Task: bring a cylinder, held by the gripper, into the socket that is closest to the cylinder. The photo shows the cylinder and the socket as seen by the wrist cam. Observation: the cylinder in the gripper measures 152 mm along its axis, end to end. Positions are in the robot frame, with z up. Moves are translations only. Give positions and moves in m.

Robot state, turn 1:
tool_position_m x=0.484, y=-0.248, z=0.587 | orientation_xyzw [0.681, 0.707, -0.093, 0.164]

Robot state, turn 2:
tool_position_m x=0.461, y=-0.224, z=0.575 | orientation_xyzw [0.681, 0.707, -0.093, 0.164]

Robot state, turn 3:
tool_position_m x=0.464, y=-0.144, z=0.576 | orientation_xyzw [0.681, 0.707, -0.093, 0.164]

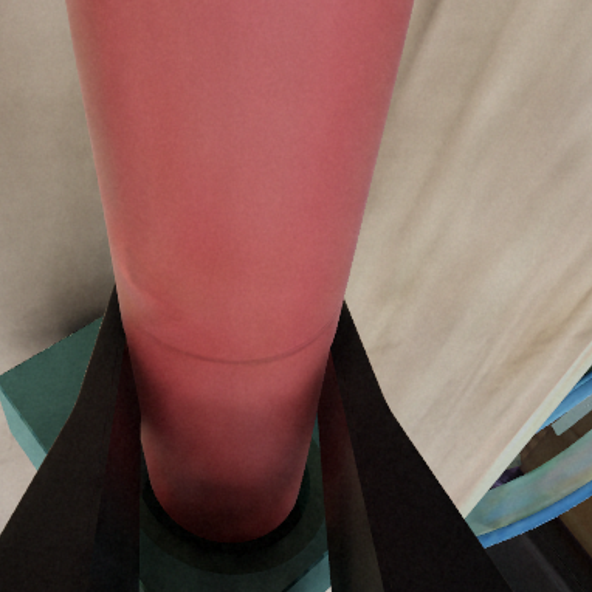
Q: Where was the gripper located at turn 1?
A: x=0.484, y=-0.248, z=0.587
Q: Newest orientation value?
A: [0.681, 0.707, -0.093, 0.164]
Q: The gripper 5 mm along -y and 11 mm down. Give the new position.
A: x=0.464, y=-0.149, z=0.565
